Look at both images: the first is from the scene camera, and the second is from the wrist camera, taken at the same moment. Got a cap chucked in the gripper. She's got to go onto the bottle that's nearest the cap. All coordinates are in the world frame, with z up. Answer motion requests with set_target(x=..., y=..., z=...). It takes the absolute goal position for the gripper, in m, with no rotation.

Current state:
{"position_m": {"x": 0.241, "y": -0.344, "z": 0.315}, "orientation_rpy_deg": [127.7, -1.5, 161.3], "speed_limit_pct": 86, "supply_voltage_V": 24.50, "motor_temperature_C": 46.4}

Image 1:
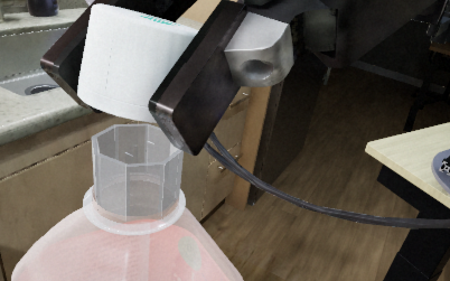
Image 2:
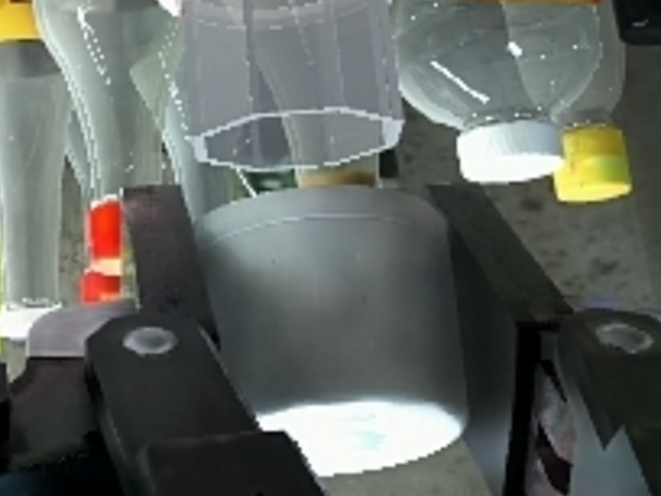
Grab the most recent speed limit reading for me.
86%
